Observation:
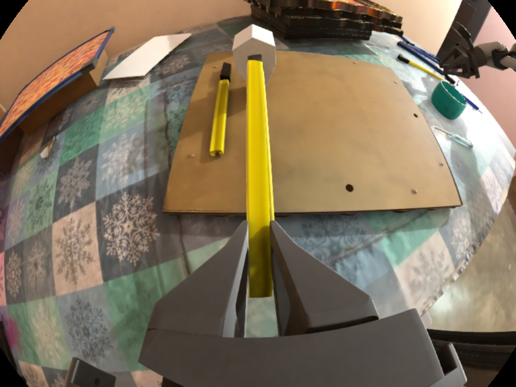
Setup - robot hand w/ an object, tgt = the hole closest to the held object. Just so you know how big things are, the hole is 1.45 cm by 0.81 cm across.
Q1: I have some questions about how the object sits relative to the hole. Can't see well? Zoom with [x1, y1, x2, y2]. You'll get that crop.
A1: [200, 10, 300, 110]
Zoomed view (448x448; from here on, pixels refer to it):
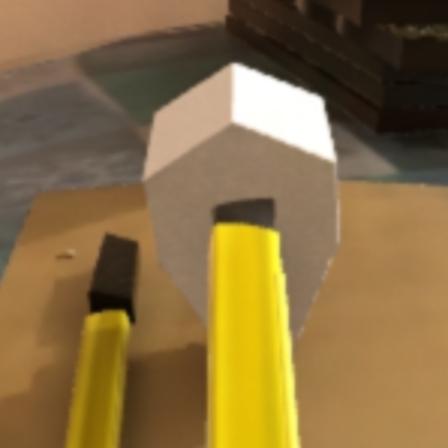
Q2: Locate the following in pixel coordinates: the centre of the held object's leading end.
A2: (244, 237)
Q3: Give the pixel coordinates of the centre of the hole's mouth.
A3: (244, 214)
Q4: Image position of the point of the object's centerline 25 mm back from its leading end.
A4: (246, 317)
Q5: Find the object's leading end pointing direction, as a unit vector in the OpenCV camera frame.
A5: [-0.02, -0.96, 0.28]
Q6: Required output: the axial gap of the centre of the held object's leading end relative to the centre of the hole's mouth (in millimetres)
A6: 26.8
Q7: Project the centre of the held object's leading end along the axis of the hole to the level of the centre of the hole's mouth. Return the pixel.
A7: (243, 183)
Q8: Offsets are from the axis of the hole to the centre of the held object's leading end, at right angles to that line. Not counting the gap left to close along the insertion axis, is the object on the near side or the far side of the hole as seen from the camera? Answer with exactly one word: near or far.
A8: near
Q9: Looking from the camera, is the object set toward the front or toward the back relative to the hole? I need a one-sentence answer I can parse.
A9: It is set toward the front.
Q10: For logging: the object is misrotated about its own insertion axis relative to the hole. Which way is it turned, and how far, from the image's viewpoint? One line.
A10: clockwise 16 degrees
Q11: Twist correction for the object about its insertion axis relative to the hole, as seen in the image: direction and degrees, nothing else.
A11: counterclockwise 16°
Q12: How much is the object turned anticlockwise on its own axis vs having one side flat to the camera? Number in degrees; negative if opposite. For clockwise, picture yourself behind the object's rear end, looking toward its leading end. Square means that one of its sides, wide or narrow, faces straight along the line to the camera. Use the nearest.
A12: -12
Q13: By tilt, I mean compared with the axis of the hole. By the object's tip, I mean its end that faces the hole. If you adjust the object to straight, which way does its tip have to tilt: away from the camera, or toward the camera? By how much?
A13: Away from the camera, 9 degrees
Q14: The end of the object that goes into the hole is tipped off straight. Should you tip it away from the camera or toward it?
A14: away
